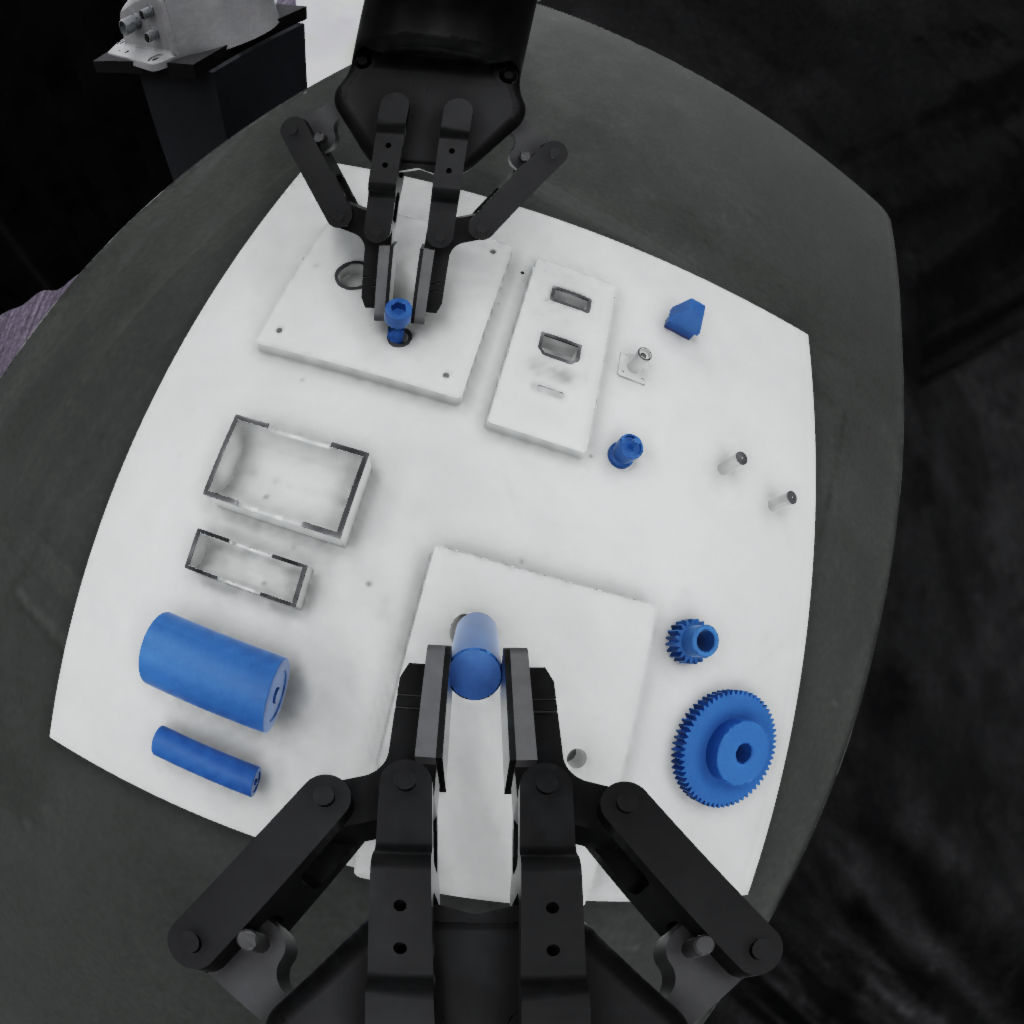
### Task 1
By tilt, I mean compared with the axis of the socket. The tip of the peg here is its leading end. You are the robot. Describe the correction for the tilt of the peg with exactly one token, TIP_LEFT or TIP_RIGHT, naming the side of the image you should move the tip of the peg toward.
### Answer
TIP_LEFT

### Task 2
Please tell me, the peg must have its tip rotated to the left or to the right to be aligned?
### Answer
To the left.

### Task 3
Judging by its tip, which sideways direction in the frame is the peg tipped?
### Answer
Right

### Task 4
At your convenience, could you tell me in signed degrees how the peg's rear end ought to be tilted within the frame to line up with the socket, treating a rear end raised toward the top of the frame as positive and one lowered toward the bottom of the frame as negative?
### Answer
+15°

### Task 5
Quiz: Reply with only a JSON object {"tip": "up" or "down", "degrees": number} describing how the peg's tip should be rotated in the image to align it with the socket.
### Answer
{"tip": "down", "degrees": 15}
